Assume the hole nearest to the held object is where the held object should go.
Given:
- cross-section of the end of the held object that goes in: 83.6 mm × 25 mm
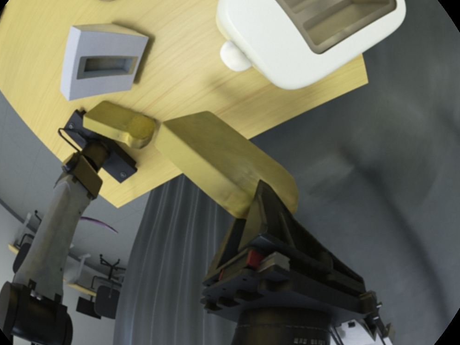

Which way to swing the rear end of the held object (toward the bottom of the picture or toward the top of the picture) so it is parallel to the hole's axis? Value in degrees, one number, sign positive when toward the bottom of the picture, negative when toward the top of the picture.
-0.6
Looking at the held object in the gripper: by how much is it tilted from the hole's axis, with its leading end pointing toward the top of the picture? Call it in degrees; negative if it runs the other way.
0.6
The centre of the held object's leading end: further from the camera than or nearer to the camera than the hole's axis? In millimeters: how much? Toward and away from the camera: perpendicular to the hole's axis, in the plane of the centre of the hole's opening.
nearer, 8.7 mm
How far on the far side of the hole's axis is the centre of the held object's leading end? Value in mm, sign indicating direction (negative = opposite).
-8.7
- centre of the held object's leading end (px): [183, 124]
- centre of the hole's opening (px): [109, 66]
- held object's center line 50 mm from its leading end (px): [220, 153]
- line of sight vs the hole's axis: 37.5°
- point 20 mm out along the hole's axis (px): [115, 70]
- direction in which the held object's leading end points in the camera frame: [-0.77, -0.63, 0.12]
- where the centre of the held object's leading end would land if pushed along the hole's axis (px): [104, 65]
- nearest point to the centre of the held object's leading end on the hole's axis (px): [188, 122]
